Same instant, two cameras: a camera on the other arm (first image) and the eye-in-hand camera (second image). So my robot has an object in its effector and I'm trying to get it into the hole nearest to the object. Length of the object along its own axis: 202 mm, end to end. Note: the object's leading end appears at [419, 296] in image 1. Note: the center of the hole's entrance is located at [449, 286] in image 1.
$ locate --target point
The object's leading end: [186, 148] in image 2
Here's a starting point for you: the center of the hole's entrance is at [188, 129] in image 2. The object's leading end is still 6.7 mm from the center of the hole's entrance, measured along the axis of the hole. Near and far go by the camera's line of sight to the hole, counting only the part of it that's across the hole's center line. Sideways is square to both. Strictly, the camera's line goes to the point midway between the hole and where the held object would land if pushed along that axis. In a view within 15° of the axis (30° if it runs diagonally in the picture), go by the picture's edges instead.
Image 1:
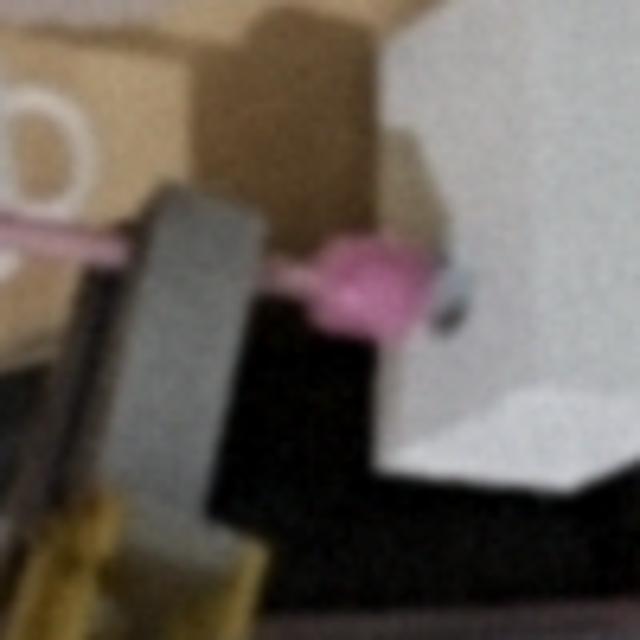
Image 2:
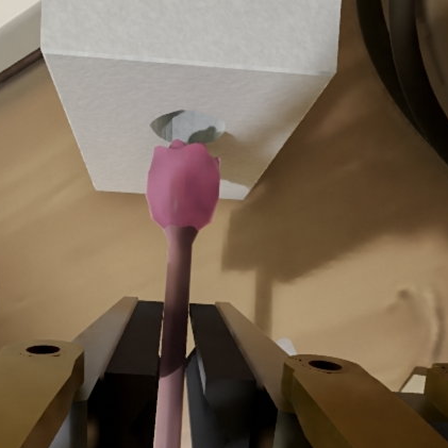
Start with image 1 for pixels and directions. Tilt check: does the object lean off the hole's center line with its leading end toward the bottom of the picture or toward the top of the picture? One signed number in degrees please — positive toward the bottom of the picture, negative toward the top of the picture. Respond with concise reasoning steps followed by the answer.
Leading end at [419, 296]
50 mm back along its center line: [186, 261]
If it were straight, that would be at [184, 263]
The difference has a component of 2.2 px toward the top of the picture
At about 5.19 px/mm, that's 2.2 / 5.19 = 0.4 mm
Its rear end leans asin(0.4 / 50) = 0° that way
Final answer: 0

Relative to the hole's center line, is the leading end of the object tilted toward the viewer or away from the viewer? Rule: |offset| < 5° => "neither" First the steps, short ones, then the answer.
If it were straight, the object would be seen about 63° from end-on
It's seen about 62° from end-on
Its rear end leans 63 - 62 = 1° toward the viewer, so its leading end points away from the viewer
Final answer: neither

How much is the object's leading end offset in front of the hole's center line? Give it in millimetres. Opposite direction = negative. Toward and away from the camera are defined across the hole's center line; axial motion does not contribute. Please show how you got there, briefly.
Image 1: leading end at [419, 296], hole at [449, 286]
Image 2: leading end at [186, 148], hole at [188, 129]
Let g be the gap along the axis, d the offset away from image 1's camera, and s the offset downward in image 1
s ≈ 2.8 mm
In image 1 it looks 5.2 mm out along the axis: 0.89 g + 0.46 d = 5.2
In image 2 it looks -0.3 mm across the axis (right is positive): 0.91 d + 0.41 s = -0.3
Solving: g = 6.7 mm, d = -1.6 mm
Final answer: 1.6

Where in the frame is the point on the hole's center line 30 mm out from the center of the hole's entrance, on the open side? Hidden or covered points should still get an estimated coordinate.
[310, 267]

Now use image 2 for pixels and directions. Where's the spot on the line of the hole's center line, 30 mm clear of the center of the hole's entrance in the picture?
[183, 236]

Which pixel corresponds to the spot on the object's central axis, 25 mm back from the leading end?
[180, 240]

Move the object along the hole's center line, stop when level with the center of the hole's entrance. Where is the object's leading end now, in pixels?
[187, 123]

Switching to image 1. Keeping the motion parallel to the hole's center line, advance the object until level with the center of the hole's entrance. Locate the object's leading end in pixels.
[450, 300]
